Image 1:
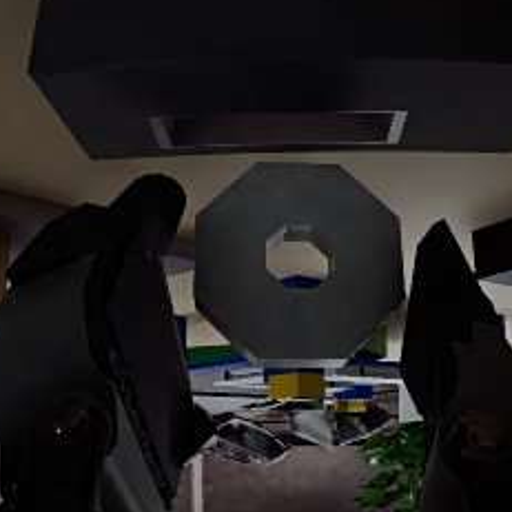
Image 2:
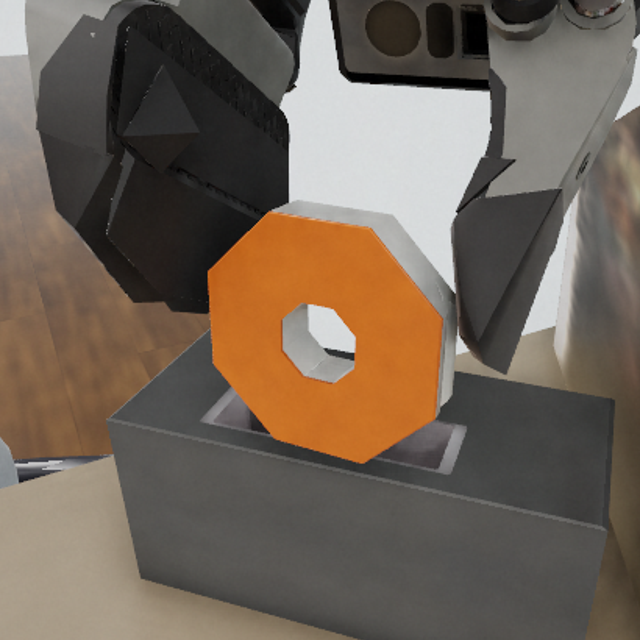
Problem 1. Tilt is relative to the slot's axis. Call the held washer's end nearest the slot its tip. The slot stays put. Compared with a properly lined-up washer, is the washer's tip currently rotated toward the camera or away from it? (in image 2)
The tip is rotated 5° toward the camera.

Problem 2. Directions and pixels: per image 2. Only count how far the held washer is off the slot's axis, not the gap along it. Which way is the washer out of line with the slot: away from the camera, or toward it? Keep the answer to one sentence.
It is out of line toward the camera.

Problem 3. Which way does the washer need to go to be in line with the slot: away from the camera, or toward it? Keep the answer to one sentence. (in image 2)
It needs to go away from the camera.

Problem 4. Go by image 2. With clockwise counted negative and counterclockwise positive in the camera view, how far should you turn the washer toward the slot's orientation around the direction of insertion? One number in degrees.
+5°

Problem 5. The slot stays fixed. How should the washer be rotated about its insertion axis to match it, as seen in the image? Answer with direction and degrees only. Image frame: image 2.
counterclockwise 5 degrees

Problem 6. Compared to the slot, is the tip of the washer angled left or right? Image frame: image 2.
Left.

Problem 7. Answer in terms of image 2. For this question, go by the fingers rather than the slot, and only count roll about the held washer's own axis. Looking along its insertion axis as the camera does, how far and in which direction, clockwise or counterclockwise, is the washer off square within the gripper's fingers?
It's 6° clockwise off square in the fingers.

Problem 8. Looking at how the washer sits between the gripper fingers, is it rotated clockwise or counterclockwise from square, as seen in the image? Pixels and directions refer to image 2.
Clockwise

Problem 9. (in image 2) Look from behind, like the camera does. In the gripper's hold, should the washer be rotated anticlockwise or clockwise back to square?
It should be rotated anticlockwise by 6 degrees.

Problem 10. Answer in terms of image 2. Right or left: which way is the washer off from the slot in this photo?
It's off to the left.
